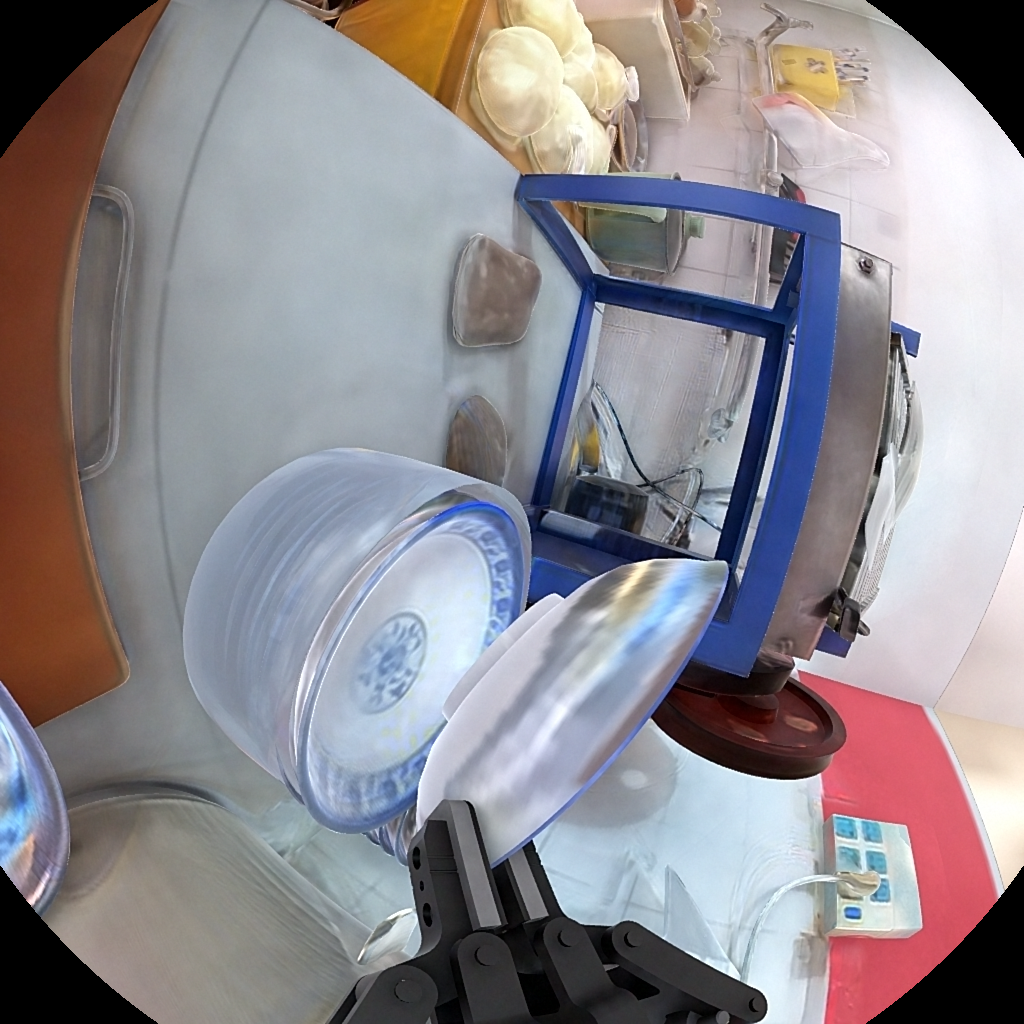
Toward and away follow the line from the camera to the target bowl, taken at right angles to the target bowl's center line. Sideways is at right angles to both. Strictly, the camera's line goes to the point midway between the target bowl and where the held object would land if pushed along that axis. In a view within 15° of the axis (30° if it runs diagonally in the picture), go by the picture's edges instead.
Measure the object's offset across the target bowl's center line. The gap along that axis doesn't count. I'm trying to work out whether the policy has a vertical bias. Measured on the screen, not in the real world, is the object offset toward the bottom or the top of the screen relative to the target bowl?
Top

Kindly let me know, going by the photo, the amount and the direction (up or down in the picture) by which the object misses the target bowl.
Up, 23.2 mm

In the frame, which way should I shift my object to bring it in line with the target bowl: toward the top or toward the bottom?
bottom

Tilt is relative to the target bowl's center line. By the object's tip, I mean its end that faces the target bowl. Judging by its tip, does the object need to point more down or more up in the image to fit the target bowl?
down

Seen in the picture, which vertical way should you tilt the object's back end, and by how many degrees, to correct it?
Up, 18°

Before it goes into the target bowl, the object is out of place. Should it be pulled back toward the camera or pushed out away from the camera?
Pushed out

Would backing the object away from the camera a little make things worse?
No

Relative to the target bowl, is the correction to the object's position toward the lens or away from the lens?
Away from the lens
